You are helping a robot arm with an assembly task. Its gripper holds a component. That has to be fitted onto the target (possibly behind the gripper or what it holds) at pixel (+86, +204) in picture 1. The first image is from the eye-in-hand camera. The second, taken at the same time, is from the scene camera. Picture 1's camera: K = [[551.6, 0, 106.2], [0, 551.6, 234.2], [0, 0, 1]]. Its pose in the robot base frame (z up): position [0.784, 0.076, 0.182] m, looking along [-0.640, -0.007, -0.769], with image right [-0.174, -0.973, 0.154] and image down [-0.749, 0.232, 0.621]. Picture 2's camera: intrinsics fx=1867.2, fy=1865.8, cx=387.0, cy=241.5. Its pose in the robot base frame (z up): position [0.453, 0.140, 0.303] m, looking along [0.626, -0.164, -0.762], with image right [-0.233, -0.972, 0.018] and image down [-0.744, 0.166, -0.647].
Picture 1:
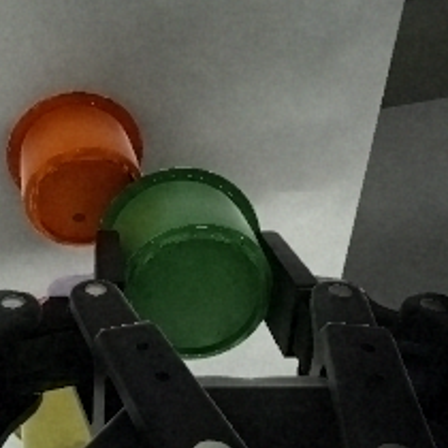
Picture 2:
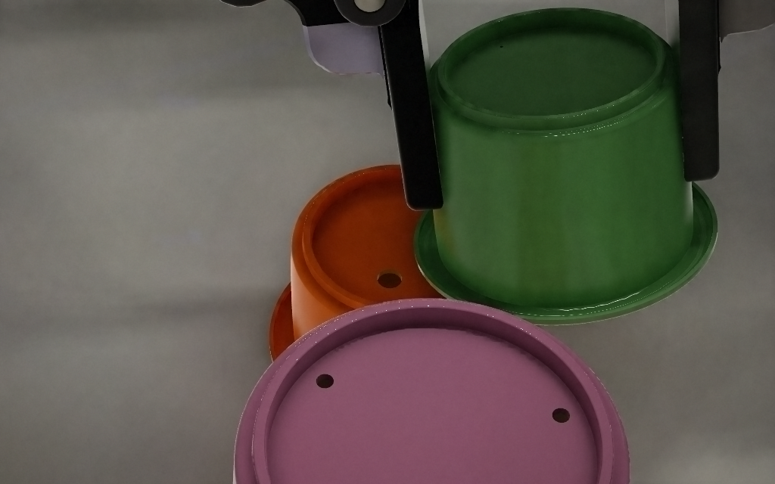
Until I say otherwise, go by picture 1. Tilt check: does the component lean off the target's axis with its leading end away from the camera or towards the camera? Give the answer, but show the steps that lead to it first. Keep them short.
Leading end at [177, 245]
30 mm back along its center line: [192, 287]
If it were straight, that would be at [203, 309]
The difference has a component of 20.6 px towards the camera
At about 2.3 px/mm, that's 20.6 / 2.3 = 9.0 mm
Its back end leans asin(9.0 / 30) = 17° that way, so its leading end points away from the camera
So: away
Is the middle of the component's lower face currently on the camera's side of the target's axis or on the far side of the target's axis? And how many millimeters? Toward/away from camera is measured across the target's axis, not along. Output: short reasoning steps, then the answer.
Picture 1: leading end at [177, 245], target at [86, 204]
Picture 2: leading end at [564, 238], target at [399, 234]
Let g be the gap along the axis, d the offset away from picture 1's camera, and s the offset to the right in picture 1
s ≈ 25.0 mm
In picture 1 it looks 19.8 mm out along the axis: 0.59 g + 0.8 d - 0.09 s = 19.8
In picture 2 it looks 0.3 mm out along the axis: 0.65 g - 0.71 d + 0.26 s = 0.3
Solving: g = 11.4 mm, d = 19.2 mm
So: 19.2 mm to the far side
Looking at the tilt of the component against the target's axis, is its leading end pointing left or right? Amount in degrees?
3 degrees right
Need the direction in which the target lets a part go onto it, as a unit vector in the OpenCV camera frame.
[-0.15, -0.62, 0.77]
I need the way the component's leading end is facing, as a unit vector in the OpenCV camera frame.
[-0.03, -0.39, 0.92]
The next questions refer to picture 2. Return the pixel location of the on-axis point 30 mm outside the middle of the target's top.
[402, 124]
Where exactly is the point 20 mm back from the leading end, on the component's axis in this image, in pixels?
[557, 145]
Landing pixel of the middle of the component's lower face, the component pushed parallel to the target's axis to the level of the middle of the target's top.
[559, 278]
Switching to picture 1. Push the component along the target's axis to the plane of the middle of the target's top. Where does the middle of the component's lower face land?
[169, 224]
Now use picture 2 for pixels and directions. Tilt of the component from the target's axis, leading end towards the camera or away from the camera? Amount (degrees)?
15 degrees towards
